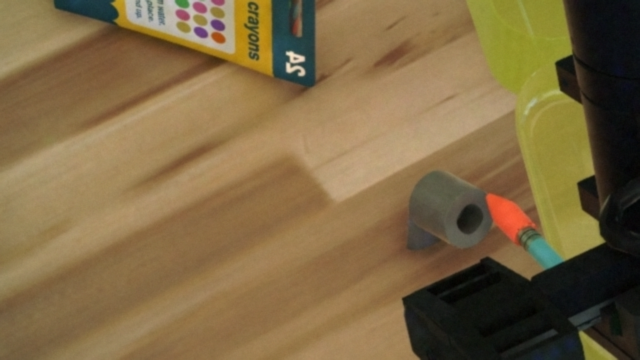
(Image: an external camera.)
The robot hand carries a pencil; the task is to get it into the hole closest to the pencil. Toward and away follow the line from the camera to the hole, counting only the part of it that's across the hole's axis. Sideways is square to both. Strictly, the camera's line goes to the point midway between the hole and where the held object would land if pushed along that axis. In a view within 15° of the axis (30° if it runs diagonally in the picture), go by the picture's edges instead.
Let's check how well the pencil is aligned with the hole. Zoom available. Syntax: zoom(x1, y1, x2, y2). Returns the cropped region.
zoom(440, 120, 570, 250)
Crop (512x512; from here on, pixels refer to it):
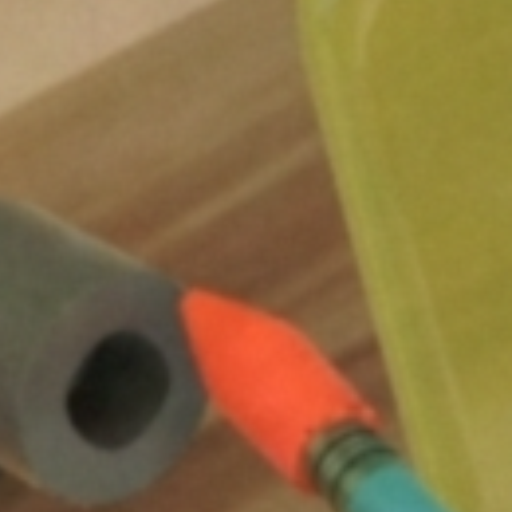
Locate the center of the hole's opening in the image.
(118, 390)
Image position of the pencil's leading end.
(208, 317)
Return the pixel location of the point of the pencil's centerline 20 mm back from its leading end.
(319, 434)
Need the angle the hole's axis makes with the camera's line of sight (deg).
43
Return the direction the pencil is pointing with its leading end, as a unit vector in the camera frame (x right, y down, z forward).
[-0.45, -0.53, 0.72]
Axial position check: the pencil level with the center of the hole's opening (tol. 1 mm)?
no
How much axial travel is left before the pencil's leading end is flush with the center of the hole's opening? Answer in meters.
0.0063 m
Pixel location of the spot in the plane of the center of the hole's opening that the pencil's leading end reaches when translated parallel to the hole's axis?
(166, 295)
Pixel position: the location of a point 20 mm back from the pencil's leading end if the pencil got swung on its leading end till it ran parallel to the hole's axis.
(343, 388)
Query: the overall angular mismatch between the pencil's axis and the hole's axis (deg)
14
